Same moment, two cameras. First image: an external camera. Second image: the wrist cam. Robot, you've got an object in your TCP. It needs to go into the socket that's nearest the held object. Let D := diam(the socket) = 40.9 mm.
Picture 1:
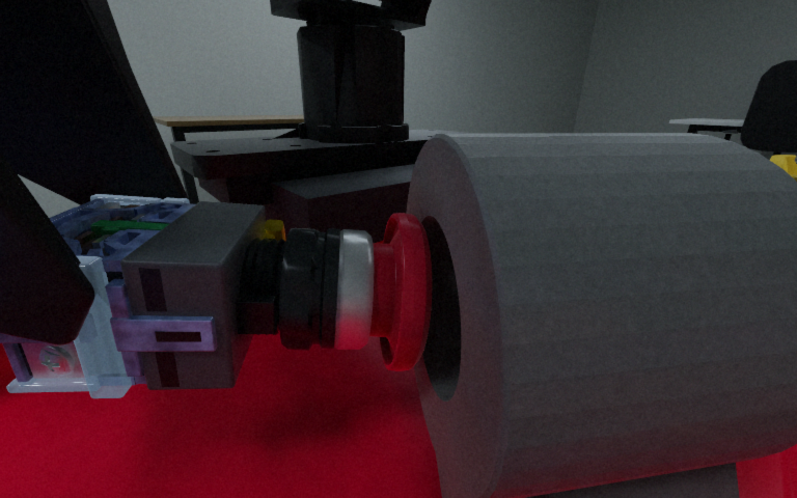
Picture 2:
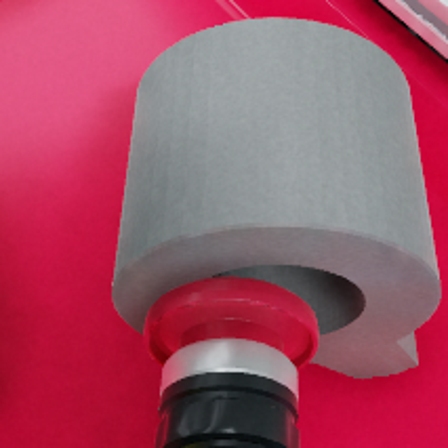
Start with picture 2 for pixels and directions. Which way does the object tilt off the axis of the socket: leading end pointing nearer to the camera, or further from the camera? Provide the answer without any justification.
Further
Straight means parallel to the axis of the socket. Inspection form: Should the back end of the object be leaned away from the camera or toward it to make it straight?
The back end should be leaned 6.1° away from the camera.
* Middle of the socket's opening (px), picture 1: (431, 304)
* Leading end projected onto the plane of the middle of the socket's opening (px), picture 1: (422, 290)
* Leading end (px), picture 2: (232, 312)
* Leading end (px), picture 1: (418, 290)
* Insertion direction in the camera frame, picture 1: [0.99, -0.05, 0.15]
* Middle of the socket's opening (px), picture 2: (275, 305)
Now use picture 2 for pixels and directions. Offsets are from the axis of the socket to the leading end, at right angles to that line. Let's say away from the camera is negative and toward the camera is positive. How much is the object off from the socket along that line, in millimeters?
-1.8 mm
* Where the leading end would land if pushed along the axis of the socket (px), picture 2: (232, 308)
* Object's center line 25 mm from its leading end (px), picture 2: (228, 424)
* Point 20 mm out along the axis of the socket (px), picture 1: (343, 311)
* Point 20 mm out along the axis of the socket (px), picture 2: (277, 396)
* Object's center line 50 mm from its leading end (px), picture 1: (209, 284)
